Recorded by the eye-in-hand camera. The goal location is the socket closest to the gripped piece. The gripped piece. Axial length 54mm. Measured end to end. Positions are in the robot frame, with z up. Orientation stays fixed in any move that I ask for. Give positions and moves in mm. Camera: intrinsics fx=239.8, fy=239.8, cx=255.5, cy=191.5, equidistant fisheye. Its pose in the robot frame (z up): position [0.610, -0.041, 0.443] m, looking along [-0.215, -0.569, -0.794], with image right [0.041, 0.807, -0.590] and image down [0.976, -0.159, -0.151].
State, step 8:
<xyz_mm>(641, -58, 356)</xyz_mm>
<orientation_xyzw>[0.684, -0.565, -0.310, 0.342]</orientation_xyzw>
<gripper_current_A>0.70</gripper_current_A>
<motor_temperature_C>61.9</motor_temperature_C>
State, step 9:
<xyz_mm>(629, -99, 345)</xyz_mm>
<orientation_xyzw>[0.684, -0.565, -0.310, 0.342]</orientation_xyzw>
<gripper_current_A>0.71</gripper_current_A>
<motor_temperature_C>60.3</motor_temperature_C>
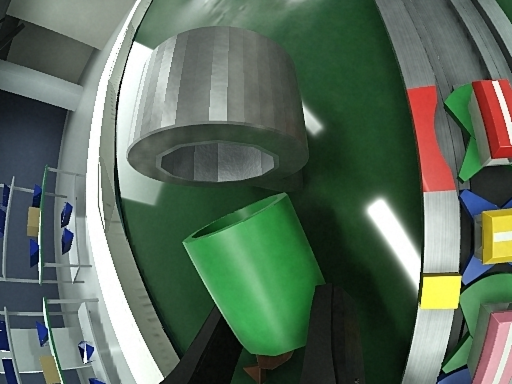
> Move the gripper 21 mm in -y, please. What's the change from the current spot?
(0, -21, 0)
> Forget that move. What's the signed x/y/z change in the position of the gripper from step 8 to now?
(-12, -41, -11)
